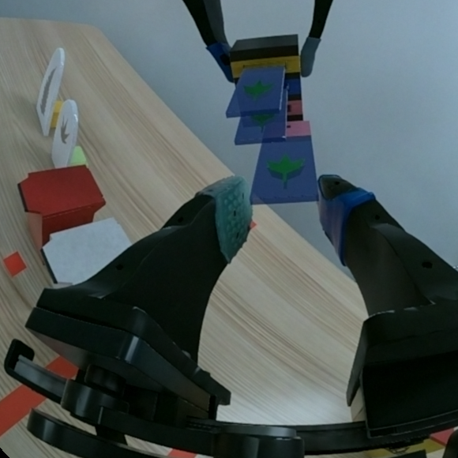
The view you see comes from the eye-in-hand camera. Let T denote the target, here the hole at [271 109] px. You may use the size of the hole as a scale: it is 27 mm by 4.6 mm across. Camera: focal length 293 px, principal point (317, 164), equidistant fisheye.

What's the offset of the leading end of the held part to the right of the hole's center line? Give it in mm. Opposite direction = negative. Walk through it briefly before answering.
Leading end at (287, 124), hole at (271, 109)
Gap along the axis ≈ 29.6 mm
Pushed straight in, it lands at (288, 100)
Its miss has a component of 16.8 px to the right
Scale that way ≈ 1.46 px/mm
Offset = 16.8 / 1.46 = 11.5 mm
Answer: 11.5
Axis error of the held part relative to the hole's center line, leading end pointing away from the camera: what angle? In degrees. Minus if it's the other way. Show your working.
Leading end at (287, 124)
50 mm back along its center line: (285, 165)
If it were straight, that would be at (285, 182)
The difference has a component of 15.8 px nearer to the camera
At about 1.64 px/mm, that's 15.8 / 1.64 = 9.6 mm
Its back end leans asin(9.6 / 50) = 11° that way, so its leading end points further from the camera
Answer: 11
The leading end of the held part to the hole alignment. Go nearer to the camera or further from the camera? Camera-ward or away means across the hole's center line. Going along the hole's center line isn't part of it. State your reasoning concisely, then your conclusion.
Leading end at (287, 124), hole at (271, 109)
Gap along the axis ≈ 29.6 mm
Pushed straight in, it lands at (288, 100)
Its miss has a component of 10.0 px nearer to the camera
Scale that way ≈ 1.27 px/mm
Offset = 10.0 / 1.27 = 7.9 mm
Answer: further
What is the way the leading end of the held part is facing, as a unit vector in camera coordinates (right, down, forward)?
[-0.07, -0.49, 0.87]
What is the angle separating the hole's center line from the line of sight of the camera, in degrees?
30
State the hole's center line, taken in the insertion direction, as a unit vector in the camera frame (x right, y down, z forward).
[-0.06, -0.65, 0.76]
